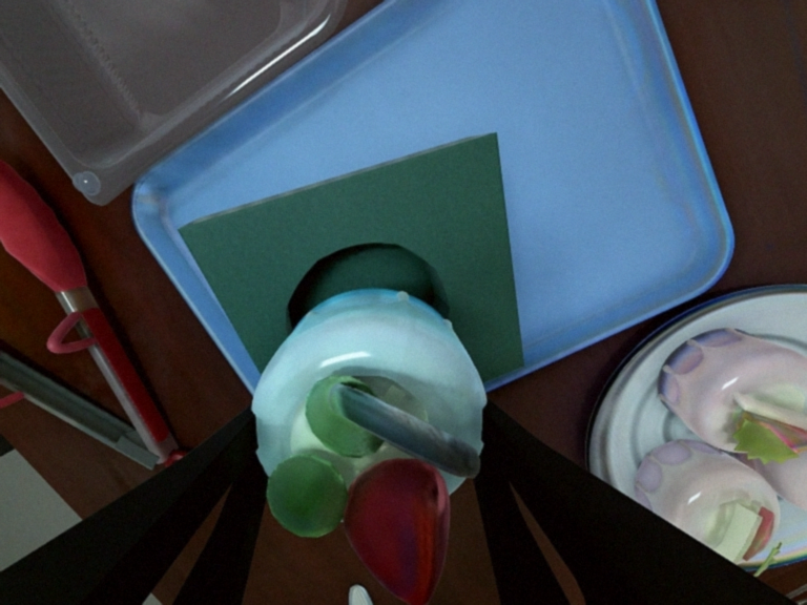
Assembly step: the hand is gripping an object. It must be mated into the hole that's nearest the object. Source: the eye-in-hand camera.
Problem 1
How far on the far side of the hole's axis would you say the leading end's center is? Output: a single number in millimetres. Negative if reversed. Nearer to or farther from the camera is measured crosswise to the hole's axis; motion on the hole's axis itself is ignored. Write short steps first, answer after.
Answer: Leading end at [374, 374], hole at [372, 323]
Gap along the axis ≈ 21.8 mm
Pushed straight in, it lands at [364, 345]
Its miss has a component of 17.6 px away from the camera
Scale that way ≈ 2.06 px/mm
Offset = 17.6 / 2.06 = 8.5 mm
Final answer: 8.5
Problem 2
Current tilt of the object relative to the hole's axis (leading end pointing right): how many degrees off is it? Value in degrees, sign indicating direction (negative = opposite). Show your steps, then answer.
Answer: Leading end at [374, 374]
50 mm back along its center line: [369, 488]
If it were straight, that would be at [414, 494]
The difference has a component of 38.7 px left
At about 4.44 px/mm, that's 38.7 / 4.44 = 8.7 mm
Its back end leans asin(8.7 / 50) = 10° that way, so its leading end points right
Final answer: 10
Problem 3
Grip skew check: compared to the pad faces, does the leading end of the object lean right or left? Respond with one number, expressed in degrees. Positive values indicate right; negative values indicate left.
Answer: 1
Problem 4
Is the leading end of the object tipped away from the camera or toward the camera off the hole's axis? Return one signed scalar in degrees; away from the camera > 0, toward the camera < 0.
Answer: 8
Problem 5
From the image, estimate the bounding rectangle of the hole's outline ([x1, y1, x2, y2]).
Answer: [285, 243, 449, 392]
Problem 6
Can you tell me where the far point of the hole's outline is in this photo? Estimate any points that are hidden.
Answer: [395, 386]
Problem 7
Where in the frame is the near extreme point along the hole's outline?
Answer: [344, 246]
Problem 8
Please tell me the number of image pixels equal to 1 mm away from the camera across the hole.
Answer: 2.1
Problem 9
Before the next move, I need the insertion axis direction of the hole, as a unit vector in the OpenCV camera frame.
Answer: [-0.27, -0.37, 0.89]
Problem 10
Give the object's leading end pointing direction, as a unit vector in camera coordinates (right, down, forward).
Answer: [-0.06, -0.31, 0.95]
